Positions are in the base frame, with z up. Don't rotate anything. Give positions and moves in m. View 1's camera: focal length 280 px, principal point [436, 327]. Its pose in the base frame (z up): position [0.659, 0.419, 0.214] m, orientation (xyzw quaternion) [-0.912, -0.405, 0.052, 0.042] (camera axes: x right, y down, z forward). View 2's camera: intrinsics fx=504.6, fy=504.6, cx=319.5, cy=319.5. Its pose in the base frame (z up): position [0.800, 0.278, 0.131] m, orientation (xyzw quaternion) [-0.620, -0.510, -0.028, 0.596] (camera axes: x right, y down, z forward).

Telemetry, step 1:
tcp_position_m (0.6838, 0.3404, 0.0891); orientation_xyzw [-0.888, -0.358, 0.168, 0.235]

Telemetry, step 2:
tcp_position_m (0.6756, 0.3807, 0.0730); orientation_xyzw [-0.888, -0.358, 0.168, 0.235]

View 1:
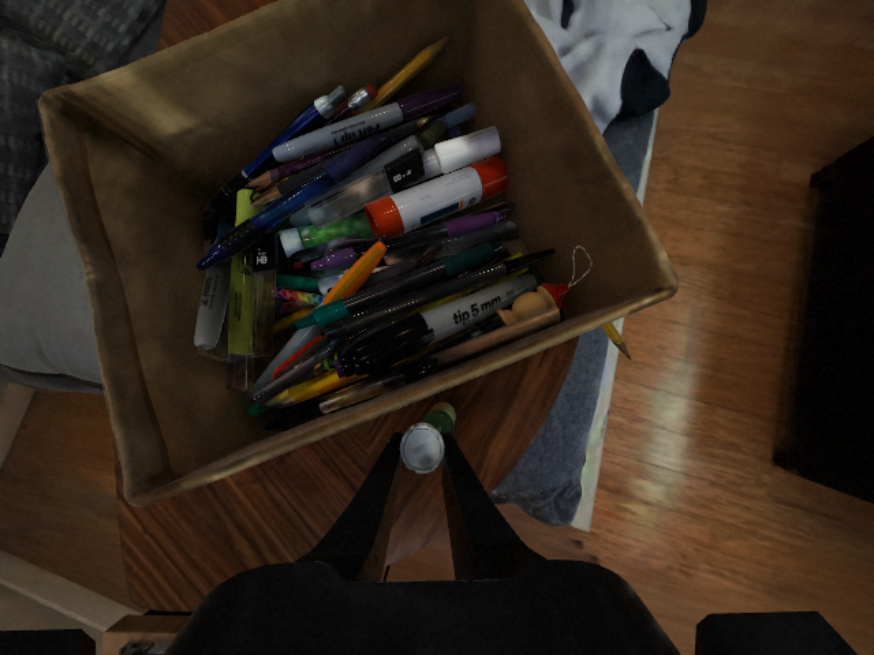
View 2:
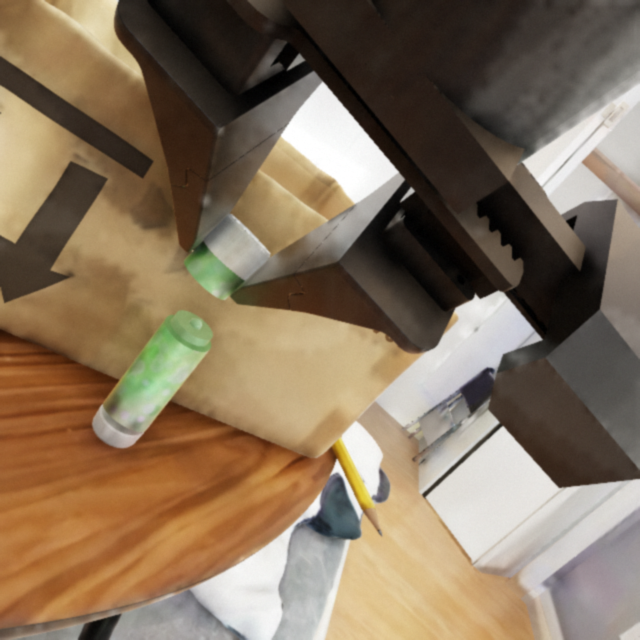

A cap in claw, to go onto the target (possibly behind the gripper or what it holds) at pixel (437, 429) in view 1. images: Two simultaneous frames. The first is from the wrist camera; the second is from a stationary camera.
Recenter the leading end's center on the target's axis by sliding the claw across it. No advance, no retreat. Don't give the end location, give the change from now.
(0.0022, 0.0068, 0.0000)
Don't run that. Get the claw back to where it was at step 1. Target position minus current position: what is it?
(0.0082, -0.0403, 0.0161)
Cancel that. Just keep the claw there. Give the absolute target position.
(0.6756, 0.3807, 0.0730)
